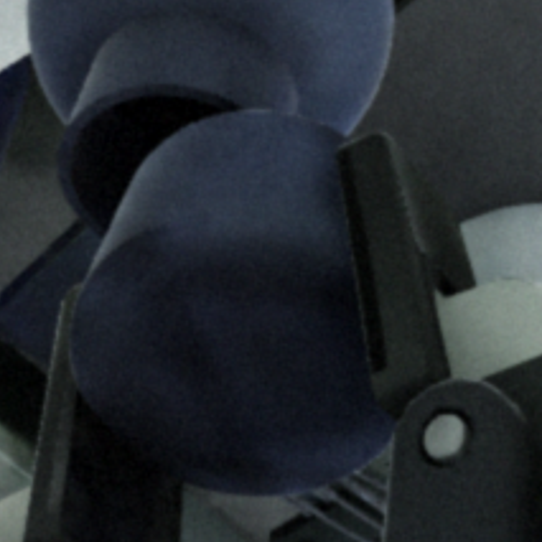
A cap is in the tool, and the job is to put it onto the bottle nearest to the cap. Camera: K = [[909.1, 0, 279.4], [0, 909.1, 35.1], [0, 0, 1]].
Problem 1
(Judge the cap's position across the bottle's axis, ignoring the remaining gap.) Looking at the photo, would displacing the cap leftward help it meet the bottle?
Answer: Yes

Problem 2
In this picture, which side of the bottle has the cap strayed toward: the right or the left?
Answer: It has strayed toward the right.

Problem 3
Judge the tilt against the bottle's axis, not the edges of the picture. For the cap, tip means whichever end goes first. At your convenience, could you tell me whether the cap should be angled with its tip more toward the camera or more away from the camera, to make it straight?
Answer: Toward

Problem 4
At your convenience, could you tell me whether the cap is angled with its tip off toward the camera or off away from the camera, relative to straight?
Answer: Away

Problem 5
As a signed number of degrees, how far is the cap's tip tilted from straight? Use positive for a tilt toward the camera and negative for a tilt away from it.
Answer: -9°

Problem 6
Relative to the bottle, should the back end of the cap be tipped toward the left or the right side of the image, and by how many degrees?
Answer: Toward the right side, 4 degrees

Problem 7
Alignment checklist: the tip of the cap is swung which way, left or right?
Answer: right
